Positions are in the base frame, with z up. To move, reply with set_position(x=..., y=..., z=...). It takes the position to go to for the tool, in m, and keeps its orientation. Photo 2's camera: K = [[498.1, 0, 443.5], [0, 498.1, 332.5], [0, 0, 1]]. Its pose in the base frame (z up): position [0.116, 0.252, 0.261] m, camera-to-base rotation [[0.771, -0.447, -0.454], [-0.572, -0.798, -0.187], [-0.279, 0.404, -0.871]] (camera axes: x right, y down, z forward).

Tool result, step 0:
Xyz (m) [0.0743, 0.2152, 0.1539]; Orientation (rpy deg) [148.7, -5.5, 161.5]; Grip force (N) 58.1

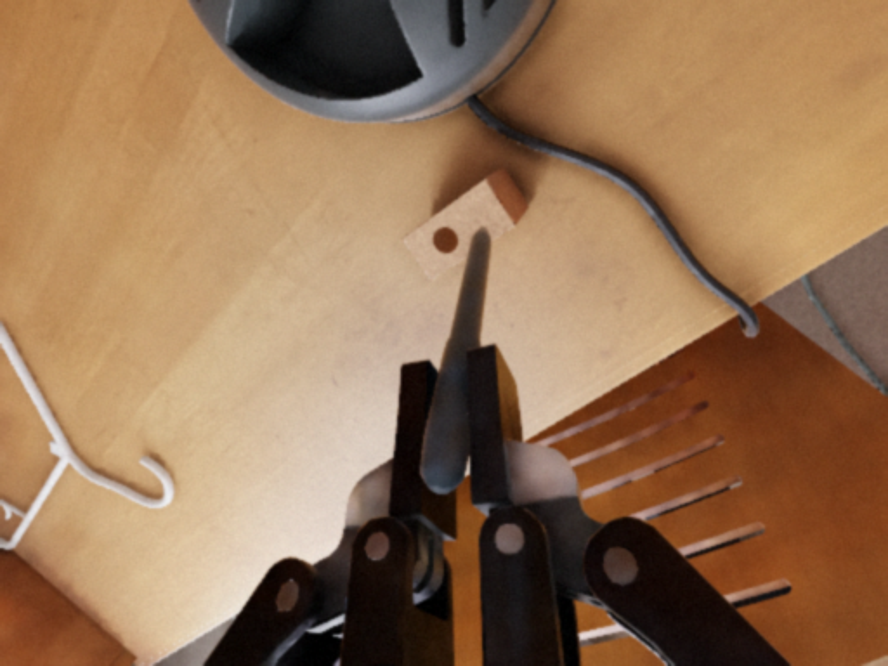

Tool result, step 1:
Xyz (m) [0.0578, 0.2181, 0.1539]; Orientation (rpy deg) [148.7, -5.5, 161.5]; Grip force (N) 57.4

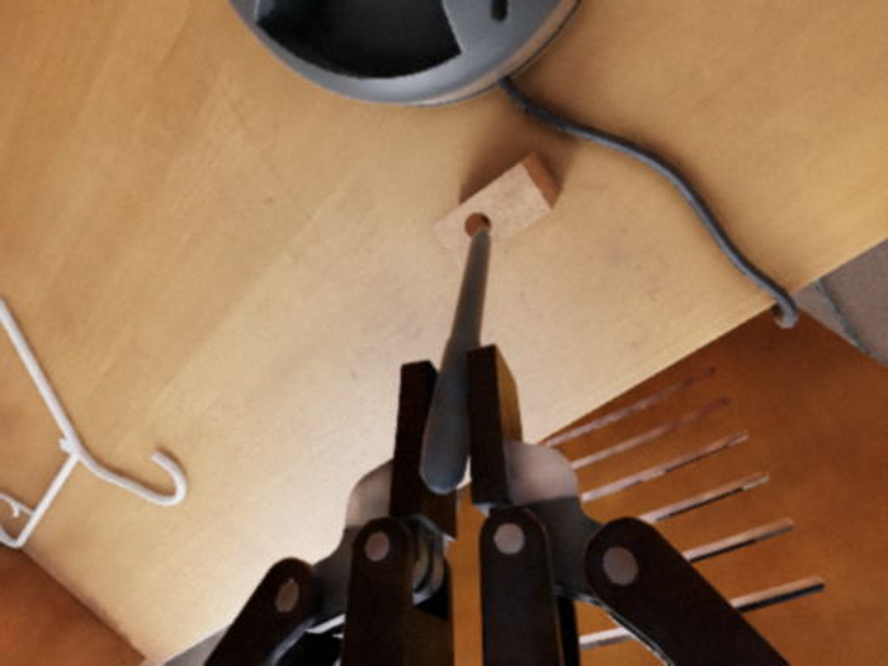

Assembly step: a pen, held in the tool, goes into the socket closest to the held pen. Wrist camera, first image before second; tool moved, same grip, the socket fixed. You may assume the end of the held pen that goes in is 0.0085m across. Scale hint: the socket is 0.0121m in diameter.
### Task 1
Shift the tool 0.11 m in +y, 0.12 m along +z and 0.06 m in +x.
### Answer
set_position(x=0.1178, y=0.3281, z=0.2739)

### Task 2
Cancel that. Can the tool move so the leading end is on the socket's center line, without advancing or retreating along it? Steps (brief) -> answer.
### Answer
Now at [0.0578, 0.2181, 0.1539]
Move by [-0.0044, 0.0017, 0.0000]
x: 0.0578 - 0.0044 = 0.0534
y: 0.2181 + 0.0017 = 0.2198
z: 0.1539 + 0.0000 = 0.1539
Answer: set_position(x=0.0534, y=0.2198, z=0.1539)
